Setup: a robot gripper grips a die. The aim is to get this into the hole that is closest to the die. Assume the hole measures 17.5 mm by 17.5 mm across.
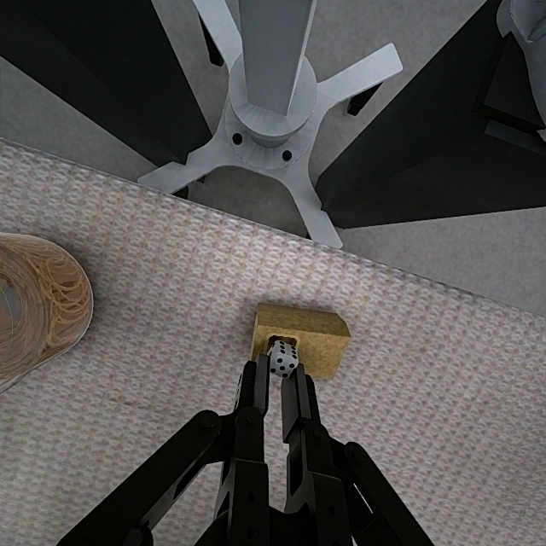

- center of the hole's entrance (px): (281, 346)
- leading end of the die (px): (281, 350)
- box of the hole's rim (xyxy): [265, 334, 297, 358]
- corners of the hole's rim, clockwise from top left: (269, 334), (297, 338), (292, 358), (265, 355)
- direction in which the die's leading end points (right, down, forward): [-0.02, -0.38, 0.93]
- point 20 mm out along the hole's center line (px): (282, 373)
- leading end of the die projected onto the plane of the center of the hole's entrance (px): (281, 347)
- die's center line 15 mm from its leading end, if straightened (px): (281, 370)
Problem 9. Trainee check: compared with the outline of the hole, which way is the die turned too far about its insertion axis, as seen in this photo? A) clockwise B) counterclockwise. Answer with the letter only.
A
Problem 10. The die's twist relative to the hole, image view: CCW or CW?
CW
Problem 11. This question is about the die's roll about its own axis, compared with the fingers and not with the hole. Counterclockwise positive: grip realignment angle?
+10°
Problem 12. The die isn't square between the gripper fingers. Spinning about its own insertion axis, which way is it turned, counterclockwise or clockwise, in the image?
clockwise
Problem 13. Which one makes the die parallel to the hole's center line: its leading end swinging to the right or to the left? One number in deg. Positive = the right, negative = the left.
+1
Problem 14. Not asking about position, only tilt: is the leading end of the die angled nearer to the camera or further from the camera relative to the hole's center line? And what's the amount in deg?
further, 8°
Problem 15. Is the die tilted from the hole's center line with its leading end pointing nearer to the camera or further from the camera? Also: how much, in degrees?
further, 8°
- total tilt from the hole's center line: 8°
